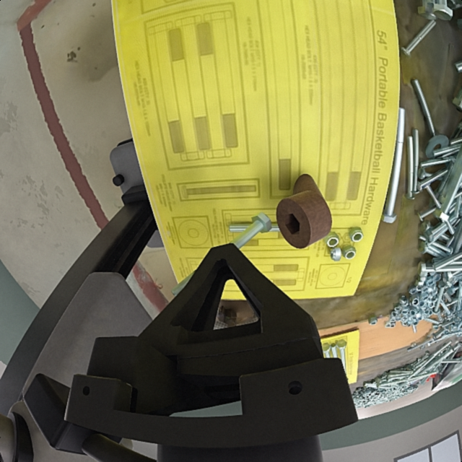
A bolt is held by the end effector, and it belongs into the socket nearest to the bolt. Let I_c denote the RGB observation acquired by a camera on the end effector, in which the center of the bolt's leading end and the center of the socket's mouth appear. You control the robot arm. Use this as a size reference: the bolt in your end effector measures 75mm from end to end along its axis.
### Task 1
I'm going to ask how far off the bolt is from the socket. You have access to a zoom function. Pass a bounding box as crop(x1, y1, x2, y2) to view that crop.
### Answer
crop(200, 160, 320, 280)
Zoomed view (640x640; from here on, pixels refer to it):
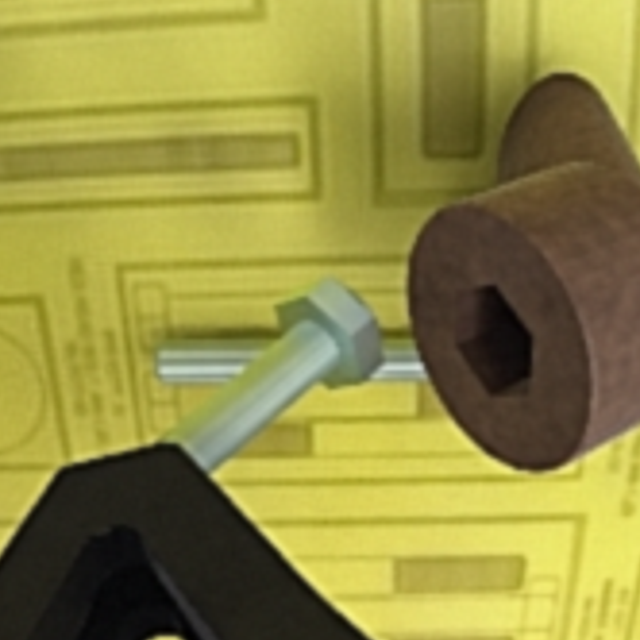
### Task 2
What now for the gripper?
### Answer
Tilt the bolt's rear end 16.2° toward the top of the picture and 3.7° further from the camera, pivoting on its leading end. Shift the bolt 9 mm toward the bottom of the picture and 9 mm nearer to the camera. Then guide it straight in.
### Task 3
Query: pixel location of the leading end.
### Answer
[345, 320]
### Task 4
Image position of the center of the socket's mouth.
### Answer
[492, 341]
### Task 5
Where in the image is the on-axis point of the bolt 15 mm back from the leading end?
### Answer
[264, 389]
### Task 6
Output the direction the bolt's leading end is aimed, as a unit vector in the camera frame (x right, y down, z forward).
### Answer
[0.71, -0.57, 0.40]
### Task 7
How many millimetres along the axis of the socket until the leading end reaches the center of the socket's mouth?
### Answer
13 mm
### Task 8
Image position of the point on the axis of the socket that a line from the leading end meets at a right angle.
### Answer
[409, 377]
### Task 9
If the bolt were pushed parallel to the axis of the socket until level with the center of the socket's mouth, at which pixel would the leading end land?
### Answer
[426, 288]
